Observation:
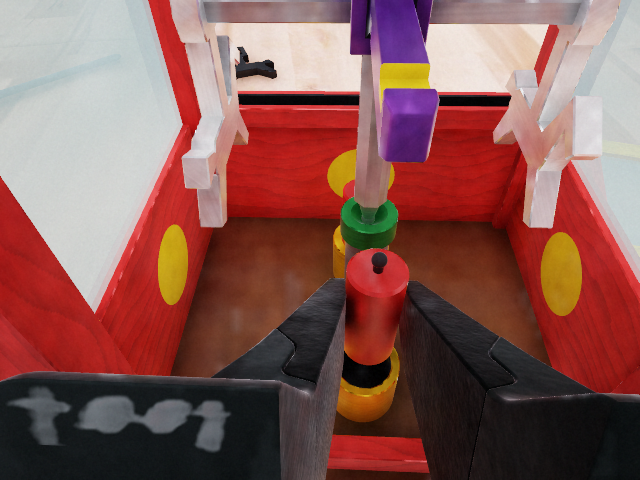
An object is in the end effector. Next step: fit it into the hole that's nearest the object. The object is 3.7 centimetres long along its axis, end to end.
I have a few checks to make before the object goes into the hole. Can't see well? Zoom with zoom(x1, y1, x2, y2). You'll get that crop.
zoom(260, 220, 470, 430)
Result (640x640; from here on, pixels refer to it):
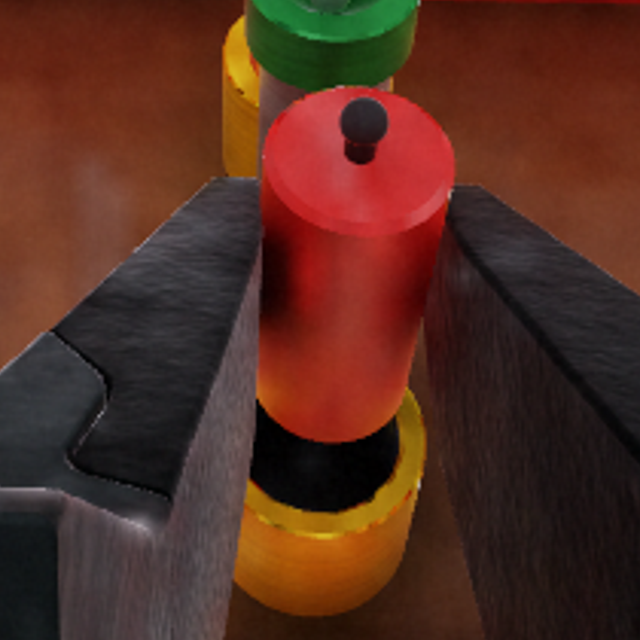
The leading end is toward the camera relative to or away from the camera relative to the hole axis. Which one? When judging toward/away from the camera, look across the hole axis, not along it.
away
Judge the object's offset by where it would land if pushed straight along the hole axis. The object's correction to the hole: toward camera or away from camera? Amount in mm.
Toward camera, 2.6 mm.
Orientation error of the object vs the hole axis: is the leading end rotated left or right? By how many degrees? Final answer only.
left, 1°
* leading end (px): (327, 374)
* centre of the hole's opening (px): (317, 431)
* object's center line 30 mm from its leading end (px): (357, 169)
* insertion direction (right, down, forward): [0.02, 0.68, 0.73]
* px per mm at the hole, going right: 10.9
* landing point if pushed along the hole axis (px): (324, 407)
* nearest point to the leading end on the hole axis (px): (320, 399)
